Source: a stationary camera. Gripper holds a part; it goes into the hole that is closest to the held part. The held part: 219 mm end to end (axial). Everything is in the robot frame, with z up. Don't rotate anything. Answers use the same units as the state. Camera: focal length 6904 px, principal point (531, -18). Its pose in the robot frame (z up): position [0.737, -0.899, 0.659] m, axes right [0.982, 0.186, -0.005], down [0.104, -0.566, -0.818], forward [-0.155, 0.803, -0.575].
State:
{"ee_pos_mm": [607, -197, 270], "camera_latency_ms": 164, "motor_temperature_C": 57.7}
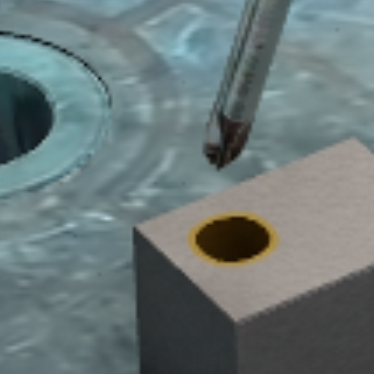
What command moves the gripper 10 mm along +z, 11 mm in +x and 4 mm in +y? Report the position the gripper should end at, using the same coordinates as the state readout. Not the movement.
[618, -193, 280]
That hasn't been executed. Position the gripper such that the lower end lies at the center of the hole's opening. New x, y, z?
[608, -194, 255]
